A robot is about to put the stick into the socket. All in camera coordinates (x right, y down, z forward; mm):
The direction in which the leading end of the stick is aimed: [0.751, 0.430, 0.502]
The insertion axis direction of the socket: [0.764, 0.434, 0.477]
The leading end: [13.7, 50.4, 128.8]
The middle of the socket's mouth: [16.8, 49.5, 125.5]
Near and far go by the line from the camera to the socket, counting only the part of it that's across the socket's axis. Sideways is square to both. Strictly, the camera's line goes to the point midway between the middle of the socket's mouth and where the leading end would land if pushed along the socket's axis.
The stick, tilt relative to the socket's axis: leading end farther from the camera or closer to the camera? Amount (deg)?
Farther, 1.6°
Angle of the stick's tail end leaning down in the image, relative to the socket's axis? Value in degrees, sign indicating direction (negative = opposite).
0.4
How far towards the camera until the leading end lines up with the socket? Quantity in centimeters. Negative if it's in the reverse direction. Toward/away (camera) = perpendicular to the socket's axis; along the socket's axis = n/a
0.45
